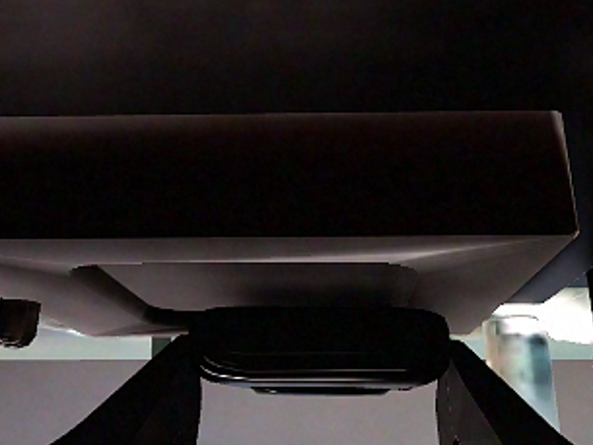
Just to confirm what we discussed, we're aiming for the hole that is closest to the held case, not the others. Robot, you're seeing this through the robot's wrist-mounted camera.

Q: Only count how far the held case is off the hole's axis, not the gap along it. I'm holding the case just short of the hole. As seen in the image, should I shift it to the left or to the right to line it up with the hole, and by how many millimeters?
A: To the left, 10 mm
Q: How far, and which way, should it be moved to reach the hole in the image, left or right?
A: 10 mm left
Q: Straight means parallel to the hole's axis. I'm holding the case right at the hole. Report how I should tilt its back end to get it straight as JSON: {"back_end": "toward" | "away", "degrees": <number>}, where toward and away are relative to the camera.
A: {"back_end": "toward", "degrees": 3}
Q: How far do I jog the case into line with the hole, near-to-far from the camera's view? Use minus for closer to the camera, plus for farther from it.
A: -7 mm
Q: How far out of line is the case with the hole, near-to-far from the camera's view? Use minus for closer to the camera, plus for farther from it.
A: +7 mm
